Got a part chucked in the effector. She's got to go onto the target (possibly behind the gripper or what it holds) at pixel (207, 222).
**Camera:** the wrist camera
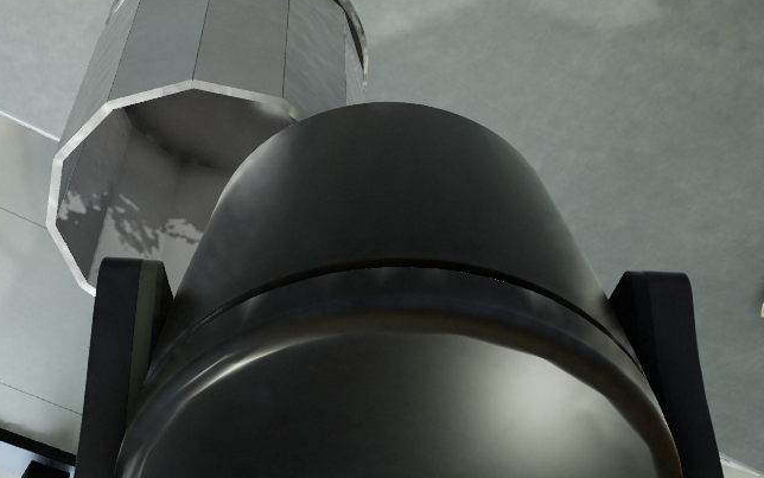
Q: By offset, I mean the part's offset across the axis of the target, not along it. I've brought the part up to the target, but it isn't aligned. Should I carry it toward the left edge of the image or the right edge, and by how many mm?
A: The left edge, 26.3 mm
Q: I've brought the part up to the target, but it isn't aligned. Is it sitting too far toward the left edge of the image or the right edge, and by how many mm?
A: The right edge, 26.3 mm
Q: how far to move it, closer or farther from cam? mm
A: farther, 3.8 mm
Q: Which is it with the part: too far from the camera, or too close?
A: Too close to the camera, 3.8 mm.
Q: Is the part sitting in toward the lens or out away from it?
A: in
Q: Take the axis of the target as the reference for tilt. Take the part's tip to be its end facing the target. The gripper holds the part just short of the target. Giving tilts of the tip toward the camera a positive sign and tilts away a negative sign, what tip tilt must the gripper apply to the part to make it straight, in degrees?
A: +4°
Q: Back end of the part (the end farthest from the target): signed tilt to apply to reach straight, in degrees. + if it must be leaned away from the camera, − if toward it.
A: 4°
